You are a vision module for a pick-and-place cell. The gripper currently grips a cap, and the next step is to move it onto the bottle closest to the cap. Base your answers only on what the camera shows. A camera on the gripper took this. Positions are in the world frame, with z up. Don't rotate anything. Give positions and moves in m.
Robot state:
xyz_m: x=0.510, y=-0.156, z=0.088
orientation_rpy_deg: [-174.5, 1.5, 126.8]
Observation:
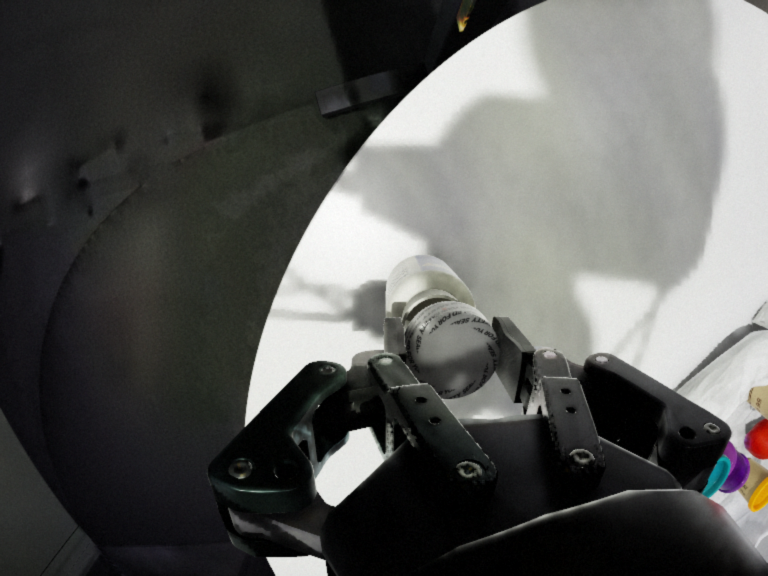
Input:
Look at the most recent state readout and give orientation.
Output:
[-174.5, 1.5, 126.8]
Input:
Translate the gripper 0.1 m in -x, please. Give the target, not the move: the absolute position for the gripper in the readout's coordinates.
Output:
x=0.410, y=-0.156, z=0.088
